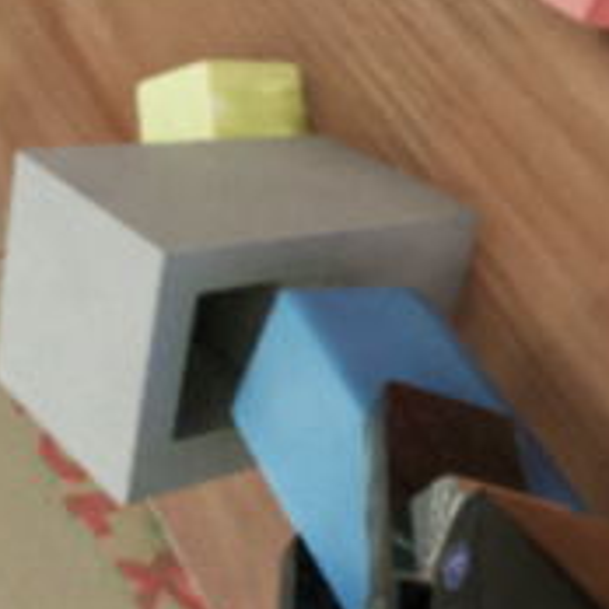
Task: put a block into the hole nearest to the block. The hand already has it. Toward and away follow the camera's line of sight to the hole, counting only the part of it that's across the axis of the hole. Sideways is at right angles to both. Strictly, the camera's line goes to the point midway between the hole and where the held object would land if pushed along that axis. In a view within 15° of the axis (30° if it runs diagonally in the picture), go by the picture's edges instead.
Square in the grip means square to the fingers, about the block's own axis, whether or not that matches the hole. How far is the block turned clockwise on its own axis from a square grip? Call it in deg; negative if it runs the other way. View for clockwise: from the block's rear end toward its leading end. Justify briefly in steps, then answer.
Across its leading end, its midline runs from x=251, y=351 to x=388, y=342
Square in the fingers, that would run from x=252, y=348 to x=387, y=344
So it's rolled about 2° counterclockwise
=> -2

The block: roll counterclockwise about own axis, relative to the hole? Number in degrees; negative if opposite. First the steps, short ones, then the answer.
Across its leading end, its midline runs from x=251, y=351 to x=388, y=342
Matched to the hole, that would run from x=251, y=350 to x=388, y=342
So it's rolled about 0°
=> 0

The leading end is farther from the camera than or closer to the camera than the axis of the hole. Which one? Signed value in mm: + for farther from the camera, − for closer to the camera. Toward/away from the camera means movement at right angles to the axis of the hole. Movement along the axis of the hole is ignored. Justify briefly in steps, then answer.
Leading end at x=323, y=346, hole at x=250, y=356
Gap along the axis ≈ 11.3 mm
Pushed straight in, it lands at x=281, y=318
Its miss has a component of 4.0 px farther from the camera
Scale that way ≈ 3.54 px/mm
Offset = 4.0 / 3.54 = 1.1 mm
=> 1.1

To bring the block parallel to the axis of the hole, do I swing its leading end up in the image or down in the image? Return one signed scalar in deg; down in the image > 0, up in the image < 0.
18

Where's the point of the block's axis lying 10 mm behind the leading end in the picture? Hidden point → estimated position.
x=349, y=386

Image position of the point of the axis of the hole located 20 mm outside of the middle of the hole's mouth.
x=324, y=409

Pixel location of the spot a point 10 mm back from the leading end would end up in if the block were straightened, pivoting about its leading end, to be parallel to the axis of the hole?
x=362, y=372
